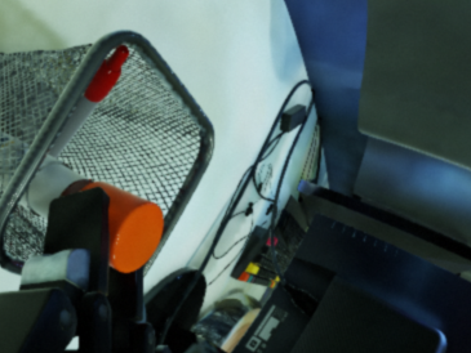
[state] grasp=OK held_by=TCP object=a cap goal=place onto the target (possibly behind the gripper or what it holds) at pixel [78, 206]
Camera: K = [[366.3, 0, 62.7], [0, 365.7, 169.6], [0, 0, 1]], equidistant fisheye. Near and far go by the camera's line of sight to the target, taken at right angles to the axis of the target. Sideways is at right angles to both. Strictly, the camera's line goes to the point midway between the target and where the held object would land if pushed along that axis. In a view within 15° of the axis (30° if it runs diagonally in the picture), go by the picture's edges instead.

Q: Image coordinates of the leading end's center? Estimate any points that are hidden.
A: x=92, y=214

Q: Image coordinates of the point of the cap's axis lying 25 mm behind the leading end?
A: x=140, y=238

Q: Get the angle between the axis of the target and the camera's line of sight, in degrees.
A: 46.2°

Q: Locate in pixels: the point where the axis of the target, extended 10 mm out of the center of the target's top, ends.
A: x=94, y=216

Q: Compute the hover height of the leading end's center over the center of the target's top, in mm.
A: 7.0 mm

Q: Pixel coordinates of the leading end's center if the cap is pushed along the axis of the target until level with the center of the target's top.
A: x=81, y=207

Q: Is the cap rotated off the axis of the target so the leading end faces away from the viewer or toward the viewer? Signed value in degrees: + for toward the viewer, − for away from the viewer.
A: 0.0

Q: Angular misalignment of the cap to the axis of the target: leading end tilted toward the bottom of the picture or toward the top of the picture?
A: down
